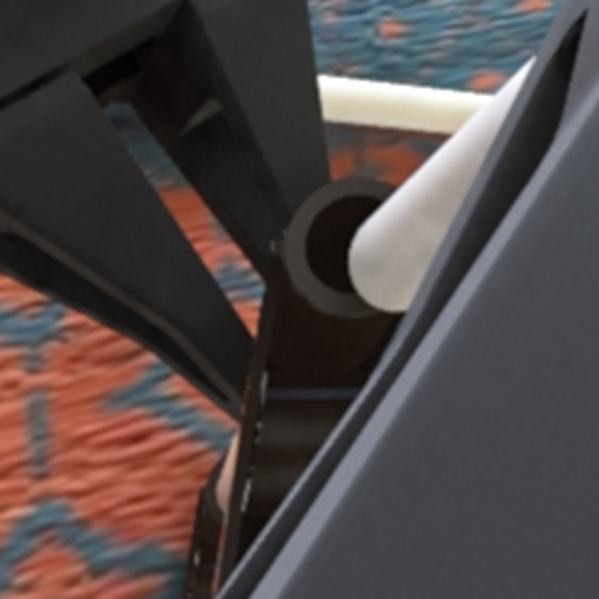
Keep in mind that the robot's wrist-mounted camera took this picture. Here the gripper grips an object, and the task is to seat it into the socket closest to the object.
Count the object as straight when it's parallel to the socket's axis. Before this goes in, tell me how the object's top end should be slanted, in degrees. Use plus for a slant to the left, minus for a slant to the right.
+7°
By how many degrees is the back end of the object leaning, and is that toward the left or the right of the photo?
7°, toward the right.
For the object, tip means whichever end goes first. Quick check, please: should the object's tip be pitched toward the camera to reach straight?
Yes
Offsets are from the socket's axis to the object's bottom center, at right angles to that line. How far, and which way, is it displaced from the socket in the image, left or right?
6.2 mm right
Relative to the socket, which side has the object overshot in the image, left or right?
Right
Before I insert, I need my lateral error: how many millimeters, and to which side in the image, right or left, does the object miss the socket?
6.2 mm, right
